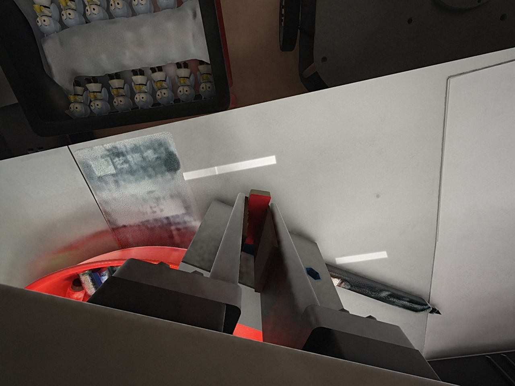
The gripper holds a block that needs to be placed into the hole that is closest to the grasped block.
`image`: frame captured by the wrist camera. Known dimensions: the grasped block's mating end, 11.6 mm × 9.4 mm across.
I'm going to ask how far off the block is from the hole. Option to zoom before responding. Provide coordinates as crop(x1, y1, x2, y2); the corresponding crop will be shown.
crop(200, 190, 310, 300)
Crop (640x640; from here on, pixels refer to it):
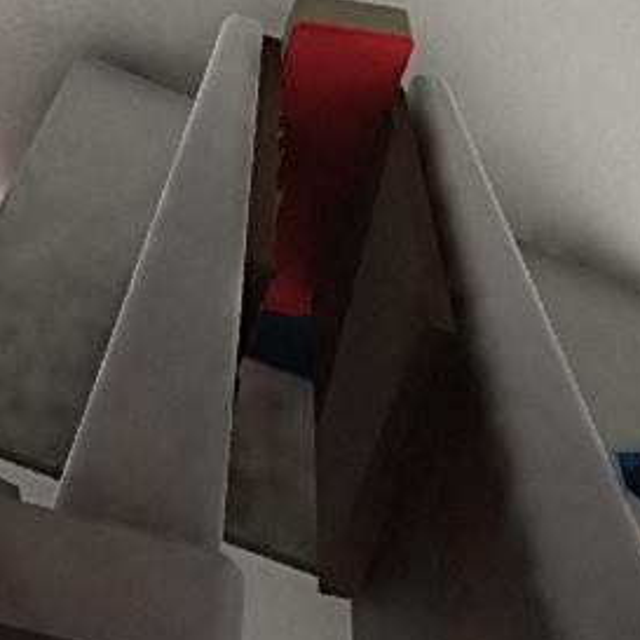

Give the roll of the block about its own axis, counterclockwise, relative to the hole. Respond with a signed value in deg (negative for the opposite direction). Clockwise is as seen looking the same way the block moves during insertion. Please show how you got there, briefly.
Across its leading end, its midline runs from (206,273) to (303,299)
Matched to the hole, that would run from (206,272) to (303,300)
So it's rolled about 1° counterclockwise
=> 1

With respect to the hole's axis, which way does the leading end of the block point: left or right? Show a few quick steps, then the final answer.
Leading end at (254,286)
30 mm back along its center line: (341,44)
If it were straight, that would be at (374,59)
The difference has a component of 36.8 px left
At about 9.84 px/mm, that's 36.8 / 9.84 = 3.7 mm
Its back end leans asin(3.7 / 30) = 7° that way, so its leading end points right
=> Right

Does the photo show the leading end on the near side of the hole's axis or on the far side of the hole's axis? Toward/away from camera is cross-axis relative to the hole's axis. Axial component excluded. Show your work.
Leading end at (254,286), hole at (278,332)
Gap along the axis ≈ 2.5 mm
Pushed straight in, it lands at (245,304)
Its miss has a component of 9.4 px to the far side
Scale that way ≈ 5.11 px/mm
Offset = 9.4 / 5.11 = 1.8 mm
=> Far side

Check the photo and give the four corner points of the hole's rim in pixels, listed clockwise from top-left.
(225,279), (336,324), (334,389), (215,341)

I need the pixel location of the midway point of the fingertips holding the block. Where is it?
(299,161)

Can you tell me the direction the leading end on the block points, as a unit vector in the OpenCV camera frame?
[-0.31, 0.89, 0.32]
